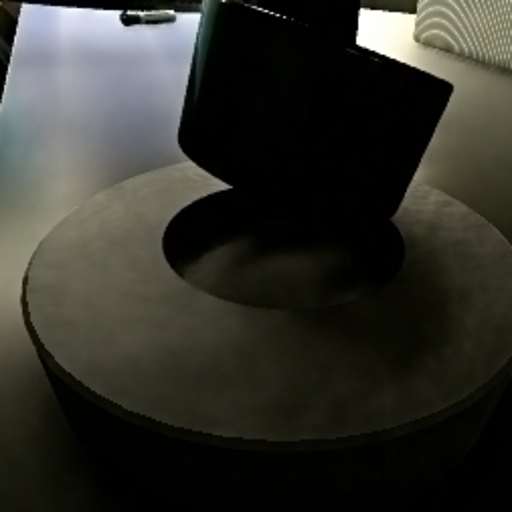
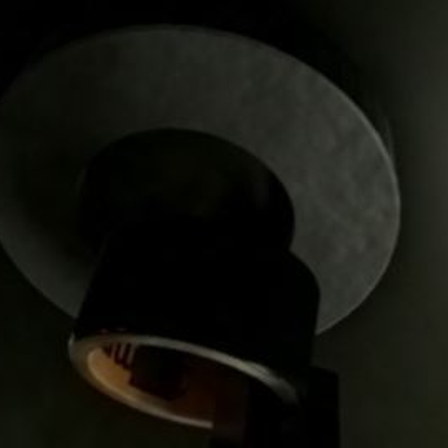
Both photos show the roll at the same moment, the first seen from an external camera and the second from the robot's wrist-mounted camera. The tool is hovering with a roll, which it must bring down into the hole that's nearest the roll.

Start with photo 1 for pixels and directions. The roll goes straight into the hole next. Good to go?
Not yet. Swing the roll's tail end 15° left and 6° toward the camera, pivoting on its leading end. Move the roll 1 mm left and 10 mm toward the camera. Then guide it straight in.

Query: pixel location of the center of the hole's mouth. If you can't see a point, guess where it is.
(285, 231)

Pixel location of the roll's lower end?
(291, 169)

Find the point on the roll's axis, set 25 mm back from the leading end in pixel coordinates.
(332, 43)

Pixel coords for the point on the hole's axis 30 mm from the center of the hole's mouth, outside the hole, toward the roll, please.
(291, 72)

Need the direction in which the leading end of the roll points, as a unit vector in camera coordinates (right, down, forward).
[-0.31, 0.84, 0.44]

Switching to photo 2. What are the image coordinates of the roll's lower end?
(209, 278)

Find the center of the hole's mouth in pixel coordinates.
(182, 221)

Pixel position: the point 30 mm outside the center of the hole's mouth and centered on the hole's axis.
(158, 325)

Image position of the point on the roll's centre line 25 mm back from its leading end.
(181, 385)

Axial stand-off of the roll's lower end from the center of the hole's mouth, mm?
9 mm

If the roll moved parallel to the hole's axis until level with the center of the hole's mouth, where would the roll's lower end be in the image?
(214, 248)

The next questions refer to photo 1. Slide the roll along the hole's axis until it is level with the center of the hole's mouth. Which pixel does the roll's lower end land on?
(289, 209)
